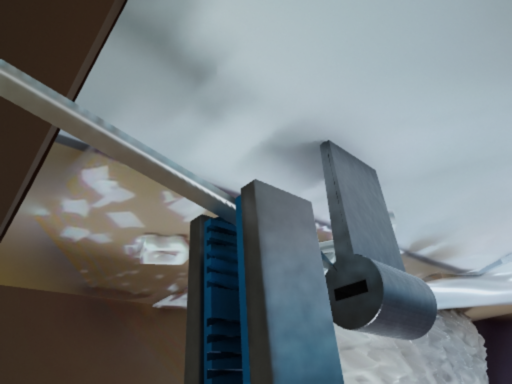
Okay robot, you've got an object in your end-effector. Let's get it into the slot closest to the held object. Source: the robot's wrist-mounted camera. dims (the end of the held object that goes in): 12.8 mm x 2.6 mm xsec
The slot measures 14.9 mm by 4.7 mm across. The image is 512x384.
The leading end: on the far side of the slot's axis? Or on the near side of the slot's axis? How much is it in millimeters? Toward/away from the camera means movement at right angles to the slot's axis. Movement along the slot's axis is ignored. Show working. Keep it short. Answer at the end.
Leading end at (337, 272), slot at (350, 290)
Gap along the axis ≈ 17.9 mm
Pushed straight in, it lands at (366, 281)
Its miss has a component of 13.7 px to the near side
Scale that way ≈ 2.28 px/mm
Offset = 13.7 / 2.28 = 6.0 mm
Final answer: 6.0 mm to the near side
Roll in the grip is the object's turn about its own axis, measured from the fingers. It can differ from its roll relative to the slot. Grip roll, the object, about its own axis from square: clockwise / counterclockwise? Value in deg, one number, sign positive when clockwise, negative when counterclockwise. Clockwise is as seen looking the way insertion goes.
+18
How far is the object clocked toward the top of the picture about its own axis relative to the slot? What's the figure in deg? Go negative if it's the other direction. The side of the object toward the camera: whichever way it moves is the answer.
-19
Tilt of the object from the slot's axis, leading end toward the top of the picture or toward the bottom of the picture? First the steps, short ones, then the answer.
Leading end at (337, 272)
50 mm back along its center line: (224, 207)
If it were straight, that would be at (225, 235)
The difference has a component of 27.4 px toward the top of the picture
At about 3.64 px/mm, that's 27.4 / 3.64 = 7.5 mm
Its rear end leans asin(7.5 / 50) = 9° that way, so its leading end points toward the bottom of the picture
Final answer: down
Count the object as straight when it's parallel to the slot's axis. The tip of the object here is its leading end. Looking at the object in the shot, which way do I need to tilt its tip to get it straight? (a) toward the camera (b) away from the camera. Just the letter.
b
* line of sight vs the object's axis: 46°
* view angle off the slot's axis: 36°
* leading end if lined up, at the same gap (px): (321, 282)
